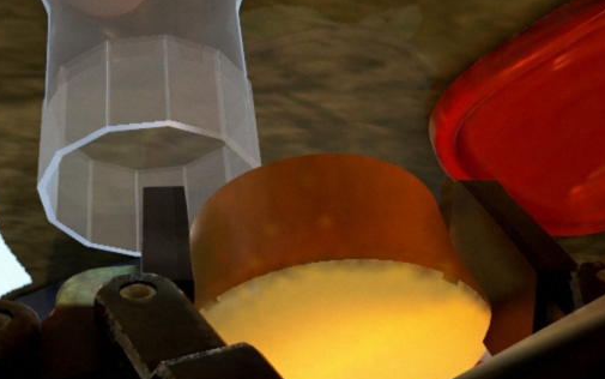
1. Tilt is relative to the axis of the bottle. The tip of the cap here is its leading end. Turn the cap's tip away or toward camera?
toward
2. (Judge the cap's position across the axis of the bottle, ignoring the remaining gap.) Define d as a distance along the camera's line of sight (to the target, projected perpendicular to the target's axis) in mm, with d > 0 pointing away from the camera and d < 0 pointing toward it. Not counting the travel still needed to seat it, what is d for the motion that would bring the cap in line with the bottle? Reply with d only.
-8.7
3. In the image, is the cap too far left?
No
